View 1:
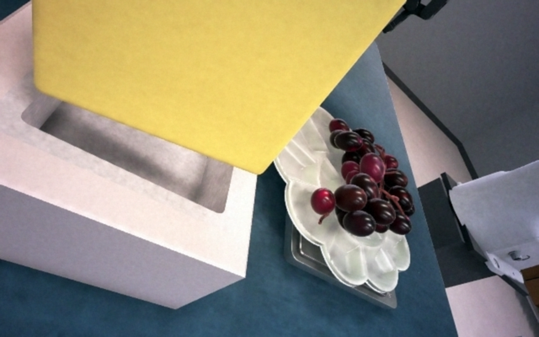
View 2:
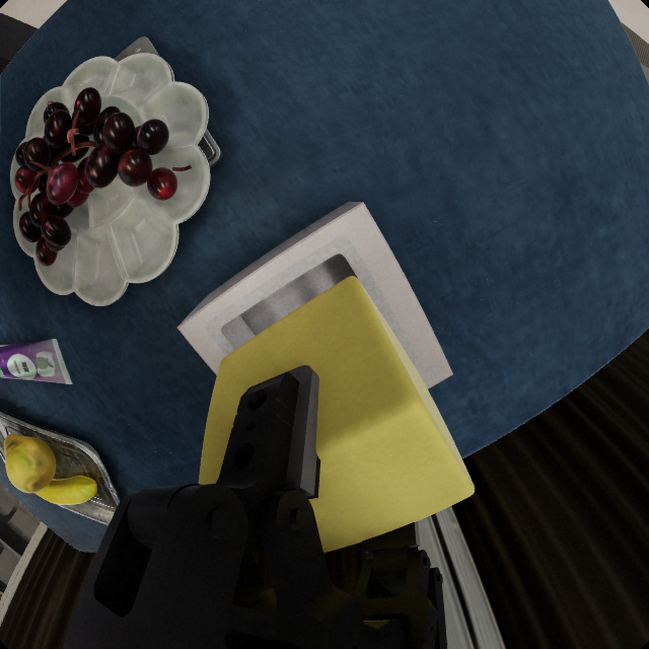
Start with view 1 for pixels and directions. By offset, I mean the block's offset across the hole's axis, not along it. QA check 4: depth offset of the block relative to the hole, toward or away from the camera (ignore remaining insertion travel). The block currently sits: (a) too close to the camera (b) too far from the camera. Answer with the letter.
a
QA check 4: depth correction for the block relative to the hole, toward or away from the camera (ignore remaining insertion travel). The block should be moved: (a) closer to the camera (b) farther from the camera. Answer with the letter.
b
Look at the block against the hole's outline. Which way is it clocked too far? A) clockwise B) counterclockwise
B
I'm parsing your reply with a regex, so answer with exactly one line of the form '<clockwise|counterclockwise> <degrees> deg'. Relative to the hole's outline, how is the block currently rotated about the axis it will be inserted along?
counterclockwise 2 deg
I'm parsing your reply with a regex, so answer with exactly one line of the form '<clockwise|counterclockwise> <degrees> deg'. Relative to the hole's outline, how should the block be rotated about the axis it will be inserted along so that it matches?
clockwise 2 deg
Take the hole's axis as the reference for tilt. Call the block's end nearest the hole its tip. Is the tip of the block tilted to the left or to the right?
The tip is tilted to the right.
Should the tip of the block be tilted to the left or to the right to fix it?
The tip should be tilted to the left.
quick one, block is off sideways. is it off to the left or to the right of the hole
to the left
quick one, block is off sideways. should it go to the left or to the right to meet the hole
to the right
